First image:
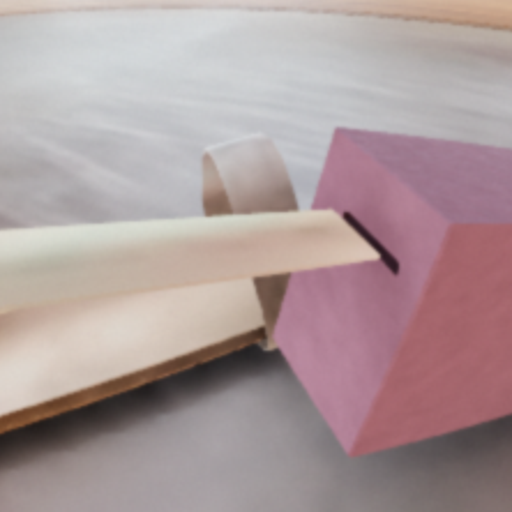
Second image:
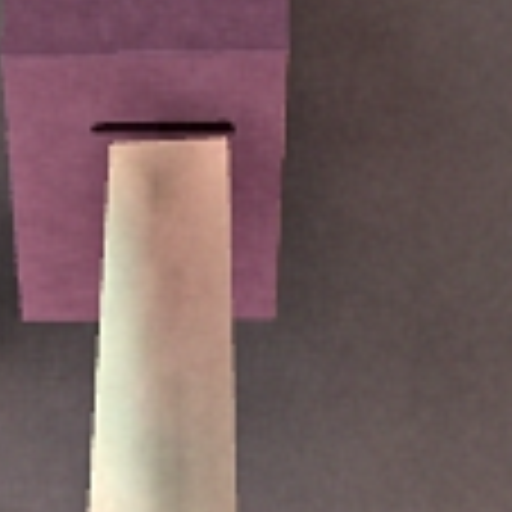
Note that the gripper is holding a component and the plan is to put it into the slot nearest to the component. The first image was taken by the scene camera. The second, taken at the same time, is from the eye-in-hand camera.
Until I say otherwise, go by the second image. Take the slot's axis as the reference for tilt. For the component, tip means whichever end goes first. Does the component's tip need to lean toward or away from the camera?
It needs to lean away from the camera.
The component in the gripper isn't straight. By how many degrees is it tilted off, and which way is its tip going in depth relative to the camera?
5°, tip toward the camera
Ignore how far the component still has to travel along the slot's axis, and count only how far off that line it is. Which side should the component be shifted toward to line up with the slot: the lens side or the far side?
the far side
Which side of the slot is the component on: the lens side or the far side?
the lens side
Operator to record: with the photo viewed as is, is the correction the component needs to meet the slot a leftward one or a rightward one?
Leftward
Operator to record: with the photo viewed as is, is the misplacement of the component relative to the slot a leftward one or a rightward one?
Rightward
